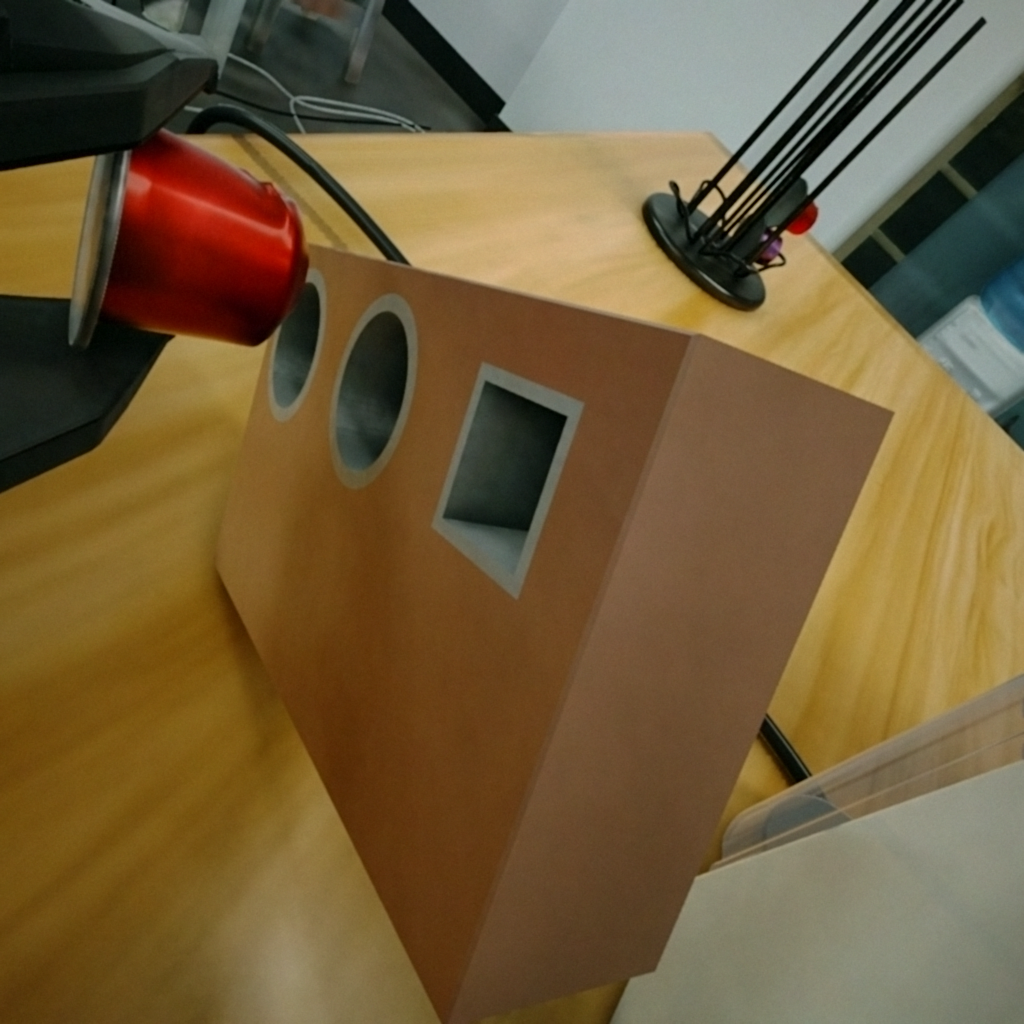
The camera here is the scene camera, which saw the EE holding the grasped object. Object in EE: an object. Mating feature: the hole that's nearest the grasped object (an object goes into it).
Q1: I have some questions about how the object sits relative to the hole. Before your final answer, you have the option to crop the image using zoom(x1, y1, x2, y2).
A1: zoom(60, 0, 680, 620)
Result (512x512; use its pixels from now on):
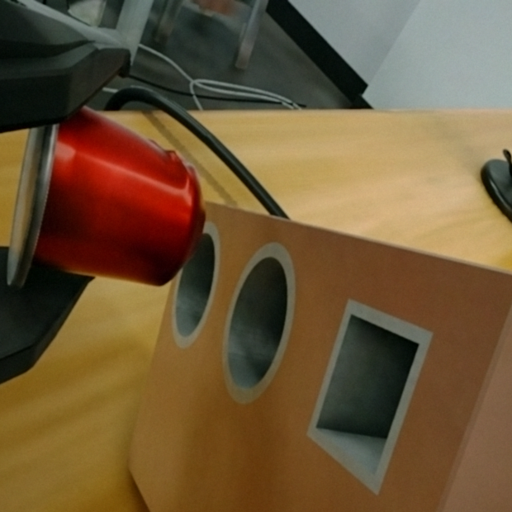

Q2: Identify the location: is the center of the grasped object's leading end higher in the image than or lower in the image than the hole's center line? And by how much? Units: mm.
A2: 14.4 mm higher

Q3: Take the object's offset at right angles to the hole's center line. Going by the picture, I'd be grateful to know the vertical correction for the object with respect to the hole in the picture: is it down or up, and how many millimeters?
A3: Down, 14.4 mm

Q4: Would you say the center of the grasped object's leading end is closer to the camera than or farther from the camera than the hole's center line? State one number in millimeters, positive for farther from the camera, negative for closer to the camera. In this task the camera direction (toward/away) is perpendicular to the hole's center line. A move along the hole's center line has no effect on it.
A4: -2.7

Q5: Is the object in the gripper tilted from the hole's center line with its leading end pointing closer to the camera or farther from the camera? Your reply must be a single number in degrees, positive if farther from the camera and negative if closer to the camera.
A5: 0
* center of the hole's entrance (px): (255, 323)
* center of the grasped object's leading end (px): (194, 229)
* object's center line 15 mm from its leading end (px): (111, 203)
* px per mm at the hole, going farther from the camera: 1.9
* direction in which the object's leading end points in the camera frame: [0.81, 0.13, 0.57]
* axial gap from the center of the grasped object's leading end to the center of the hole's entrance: 17.4 mm
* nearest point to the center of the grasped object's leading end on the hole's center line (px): (173, 302)
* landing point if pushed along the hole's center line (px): (277, 256)
